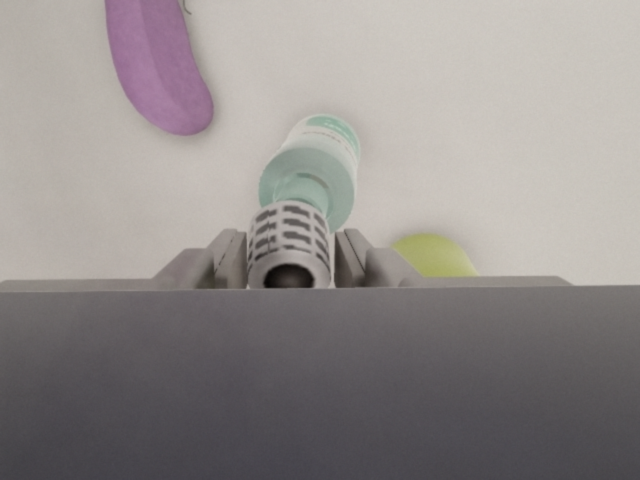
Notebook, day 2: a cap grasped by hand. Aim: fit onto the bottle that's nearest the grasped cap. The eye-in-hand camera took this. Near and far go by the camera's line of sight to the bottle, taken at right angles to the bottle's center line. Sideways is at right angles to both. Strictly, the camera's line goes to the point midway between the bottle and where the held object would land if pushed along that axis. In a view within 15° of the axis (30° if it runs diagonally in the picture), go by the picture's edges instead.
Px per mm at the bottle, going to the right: 2.8
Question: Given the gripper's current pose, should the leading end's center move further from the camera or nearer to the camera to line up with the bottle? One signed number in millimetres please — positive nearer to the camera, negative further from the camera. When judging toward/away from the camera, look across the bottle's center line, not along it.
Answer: +1
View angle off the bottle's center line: 22°
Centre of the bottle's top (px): [296, 220]
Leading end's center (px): [288, 233]
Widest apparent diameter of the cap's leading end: 81 px
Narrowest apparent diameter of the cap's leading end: 63 px
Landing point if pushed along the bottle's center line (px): [293, 221]
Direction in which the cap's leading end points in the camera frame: [-0.05, -0.64, 0.77]
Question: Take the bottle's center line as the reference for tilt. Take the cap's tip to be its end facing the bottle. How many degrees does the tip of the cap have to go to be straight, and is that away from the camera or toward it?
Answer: 13°, away from the camera
